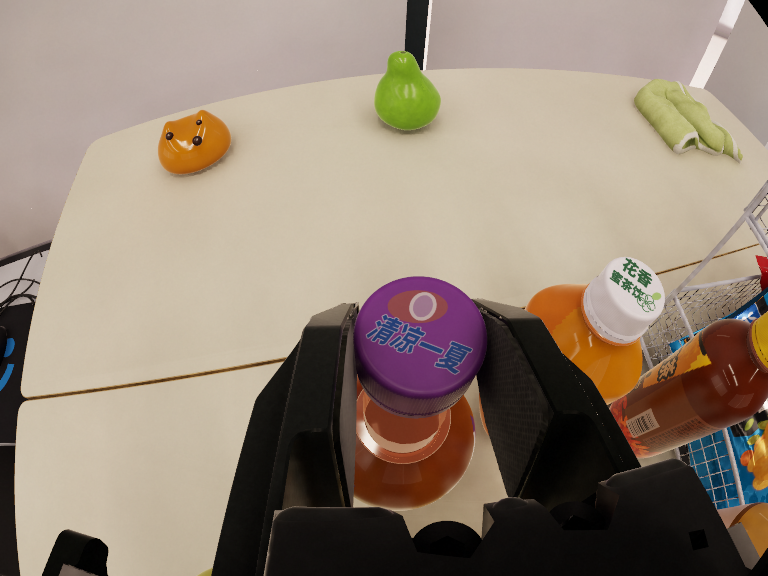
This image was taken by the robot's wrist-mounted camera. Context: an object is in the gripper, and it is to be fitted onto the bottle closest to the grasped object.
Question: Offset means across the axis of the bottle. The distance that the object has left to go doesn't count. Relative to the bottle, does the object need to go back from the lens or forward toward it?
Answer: Forward toward the lens, 6 mm.
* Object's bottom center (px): (414, 361)
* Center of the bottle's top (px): (405, 402)
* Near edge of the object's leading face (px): (403, 417)
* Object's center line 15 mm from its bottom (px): (420, 337)
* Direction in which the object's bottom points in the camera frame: [-0.01, 0.53, 0.85]
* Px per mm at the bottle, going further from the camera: 3.4
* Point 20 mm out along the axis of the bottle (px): (409, 379)
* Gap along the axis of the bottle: 16 mm
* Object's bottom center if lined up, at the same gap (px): (408, 384)
